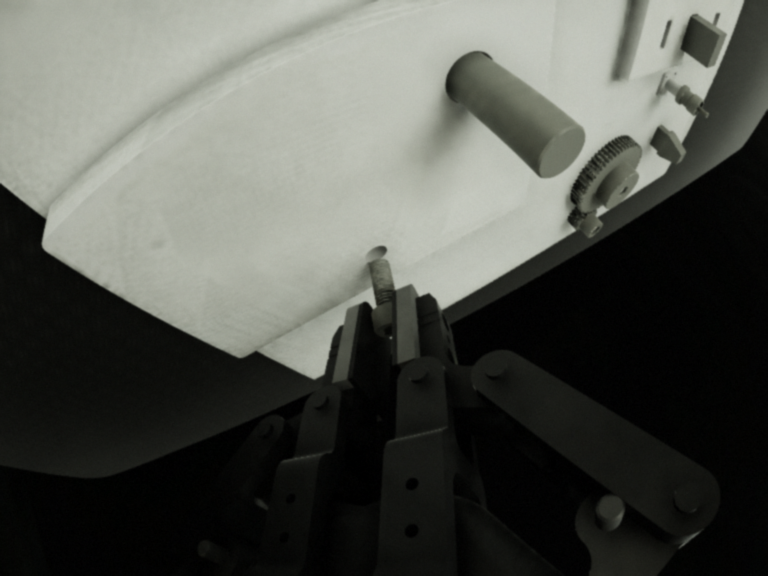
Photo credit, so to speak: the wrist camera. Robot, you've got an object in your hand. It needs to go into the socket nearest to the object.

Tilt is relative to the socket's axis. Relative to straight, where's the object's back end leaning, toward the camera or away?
It's leaning toward the camera.
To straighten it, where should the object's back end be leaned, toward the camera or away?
It should be leaned away from the camera.
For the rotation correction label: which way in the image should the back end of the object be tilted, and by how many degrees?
Right, 16°
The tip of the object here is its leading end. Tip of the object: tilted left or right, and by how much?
Right by 16°
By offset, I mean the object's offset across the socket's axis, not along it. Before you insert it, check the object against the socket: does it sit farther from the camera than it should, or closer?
Farther
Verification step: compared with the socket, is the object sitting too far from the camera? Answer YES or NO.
YES
